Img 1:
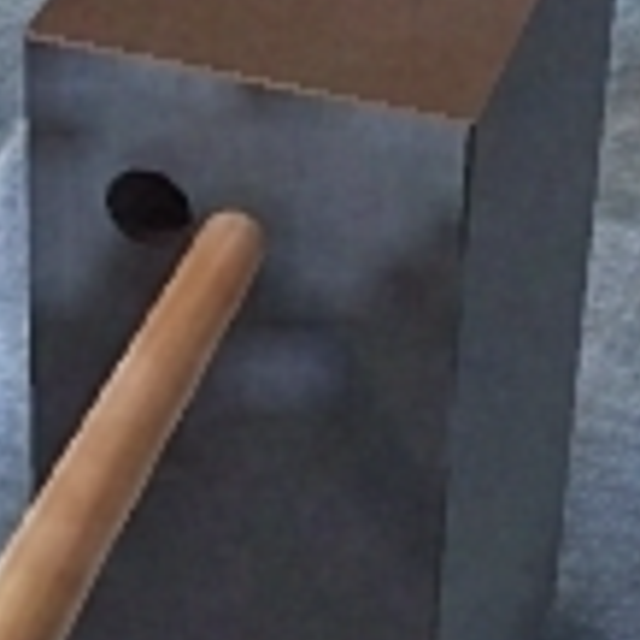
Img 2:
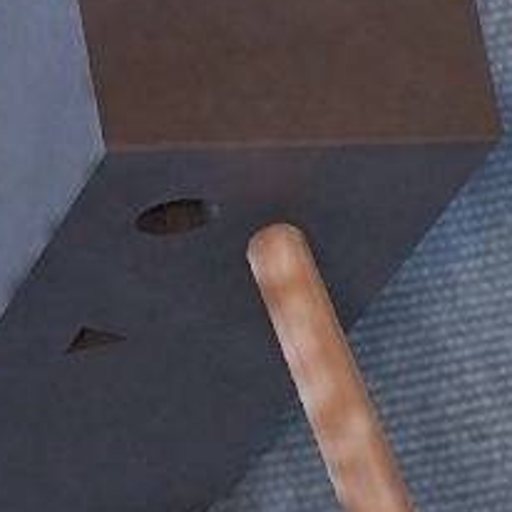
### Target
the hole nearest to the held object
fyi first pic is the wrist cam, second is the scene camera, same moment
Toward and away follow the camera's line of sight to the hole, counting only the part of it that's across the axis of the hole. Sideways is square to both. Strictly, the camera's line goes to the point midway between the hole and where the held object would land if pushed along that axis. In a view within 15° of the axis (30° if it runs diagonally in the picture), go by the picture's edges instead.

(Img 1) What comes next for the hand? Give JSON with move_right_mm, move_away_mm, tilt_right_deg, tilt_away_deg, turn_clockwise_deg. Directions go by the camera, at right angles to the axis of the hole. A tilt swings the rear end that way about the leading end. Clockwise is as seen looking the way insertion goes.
{"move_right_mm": -7.7, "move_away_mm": 4.4, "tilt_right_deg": 0, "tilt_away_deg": 12, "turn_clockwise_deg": 0}
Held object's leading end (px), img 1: (236, 236)
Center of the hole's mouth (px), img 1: (148, 208)
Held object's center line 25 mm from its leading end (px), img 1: (166, 360)
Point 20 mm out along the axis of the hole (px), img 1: (68, 340)
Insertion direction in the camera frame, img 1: [0.32, -0.59, 0.74]
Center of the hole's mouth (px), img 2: (176, 217)
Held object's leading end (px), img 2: (271, 234)
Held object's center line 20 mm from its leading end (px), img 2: (338, 407)
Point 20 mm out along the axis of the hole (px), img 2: (212, 412)
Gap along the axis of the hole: 0.0026 m
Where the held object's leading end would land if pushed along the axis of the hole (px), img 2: (266, 210)
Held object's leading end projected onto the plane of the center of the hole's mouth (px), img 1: (246, 220)
